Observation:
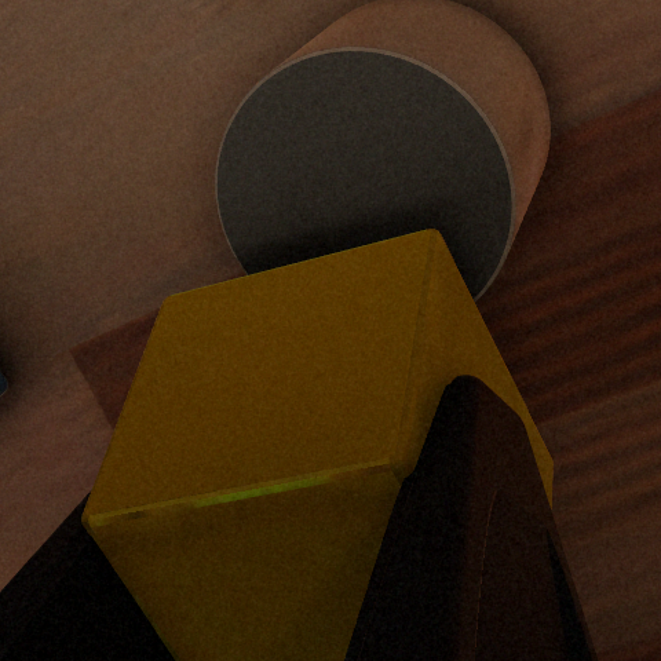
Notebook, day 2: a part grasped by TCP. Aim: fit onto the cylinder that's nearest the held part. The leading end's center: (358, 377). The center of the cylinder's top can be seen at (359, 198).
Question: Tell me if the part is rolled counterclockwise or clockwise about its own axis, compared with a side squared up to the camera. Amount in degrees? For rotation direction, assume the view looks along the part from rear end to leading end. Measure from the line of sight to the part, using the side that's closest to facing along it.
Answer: counterclockwise, 32°
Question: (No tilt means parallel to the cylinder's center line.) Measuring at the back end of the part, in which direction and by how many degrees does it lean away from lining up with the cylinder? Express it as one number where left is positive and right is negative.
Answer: -5°
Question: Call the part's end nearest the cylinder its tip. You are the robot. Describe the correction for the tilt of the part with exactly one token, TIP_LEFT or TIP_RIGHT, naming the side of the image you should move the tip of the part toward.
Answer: TIP_RIGHT
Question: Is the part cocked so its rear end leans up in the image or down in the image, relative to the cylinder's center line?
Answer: down
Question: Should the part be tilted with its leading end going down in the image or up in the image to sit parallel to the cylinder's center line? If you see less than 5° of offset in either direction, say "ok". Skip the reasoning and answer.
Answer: down
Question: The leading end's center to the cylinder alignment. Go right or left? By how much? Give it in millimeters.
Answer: left, 2.3 mm
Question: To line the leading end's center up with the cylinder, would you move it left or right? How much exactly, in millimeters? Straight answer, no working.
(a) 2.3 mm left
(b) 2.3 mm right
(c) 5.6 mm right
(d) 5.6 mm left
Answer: a
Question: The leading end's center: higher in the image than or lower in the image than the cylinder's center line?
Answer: lower
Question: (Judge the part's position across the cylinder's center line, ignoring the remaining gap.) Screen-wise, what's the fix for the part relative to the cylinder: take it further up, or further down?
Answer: Take it further up on the screen.
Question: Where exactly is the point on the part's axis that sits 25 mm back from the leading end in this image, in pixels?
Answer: (317, 580)
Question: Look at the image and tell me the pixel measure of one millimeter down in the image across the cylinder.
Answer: 9.7
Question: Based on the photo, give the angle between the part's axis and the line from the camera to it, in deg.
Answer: 43°
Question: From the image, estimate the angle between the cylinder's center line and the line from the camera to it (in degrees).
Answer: 22°
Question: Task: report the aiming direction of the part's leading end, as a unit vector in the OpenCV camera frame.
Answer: [0.22, -0.54, 0.81]
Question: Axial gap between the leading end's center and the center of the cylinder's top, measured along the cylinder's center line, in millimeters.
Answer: 7.9 mm
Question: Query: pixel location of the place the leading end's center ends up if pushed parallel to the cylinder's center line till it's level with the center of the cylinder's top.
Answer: (376, 345)
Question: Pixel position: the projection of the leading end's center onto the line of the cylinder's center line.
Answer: (340, 223)
